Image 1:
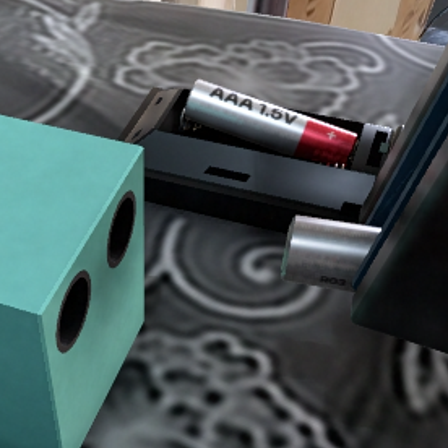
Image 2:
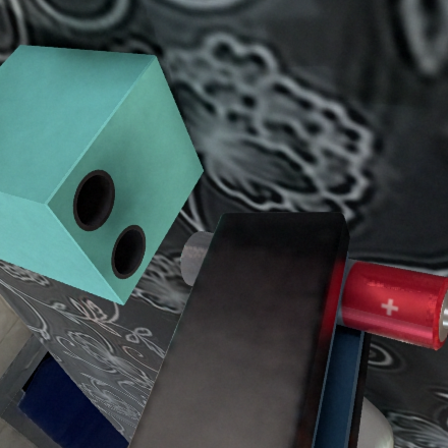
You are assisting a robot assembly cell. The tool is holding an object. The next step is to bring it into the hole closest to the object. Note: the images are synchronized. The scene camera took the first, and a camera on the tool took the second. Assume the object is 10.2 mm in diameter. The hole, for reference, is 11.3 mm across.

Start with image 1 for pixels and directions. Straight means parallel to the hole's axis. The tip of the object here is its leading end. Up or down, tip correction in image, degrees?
Up 5°
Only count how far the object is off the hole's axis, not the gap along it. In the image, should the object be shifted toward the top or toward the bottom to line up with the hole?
Toward the bottom
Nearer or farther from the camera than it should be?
nearer
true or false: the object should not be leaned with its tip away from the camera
false
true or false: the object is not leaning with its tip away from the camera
true
